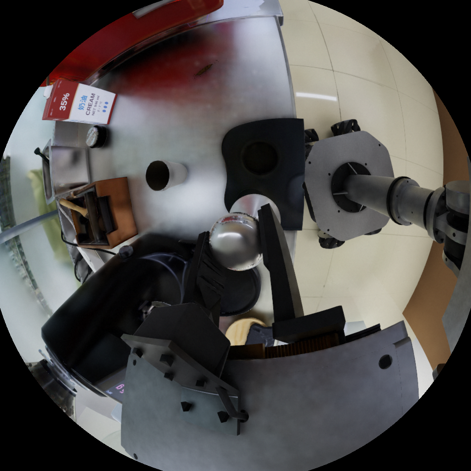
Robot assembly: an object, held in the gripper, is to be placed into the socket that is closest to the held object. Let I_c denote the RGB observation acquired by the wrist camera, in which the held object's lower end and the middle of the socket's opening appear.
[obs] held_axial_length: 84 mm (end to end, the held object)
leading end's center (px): (254, 219)
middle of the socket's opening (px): (251, 205)
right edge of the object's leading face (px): (280, 221)

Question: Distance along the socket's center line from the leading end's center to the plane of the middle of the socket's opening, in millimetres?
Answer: Hard to tell from nearly end-on: probably 113 to 146 mm. A look from the side would settle it.
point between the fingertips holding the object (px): (240, 232)

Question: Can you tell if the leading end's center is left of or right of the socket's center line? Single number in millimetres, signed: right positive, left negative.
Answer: 18

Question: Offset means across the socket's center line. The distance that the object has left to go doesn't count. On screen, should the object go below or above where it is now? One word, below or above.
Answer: below

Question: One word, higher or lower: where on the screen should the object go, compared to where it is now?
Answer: lower
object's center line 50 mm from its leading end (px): (245, 232)
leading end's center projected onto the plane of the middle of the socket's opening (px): (261, 202)
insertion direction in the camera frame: [0.21, -0.35, 0.91]
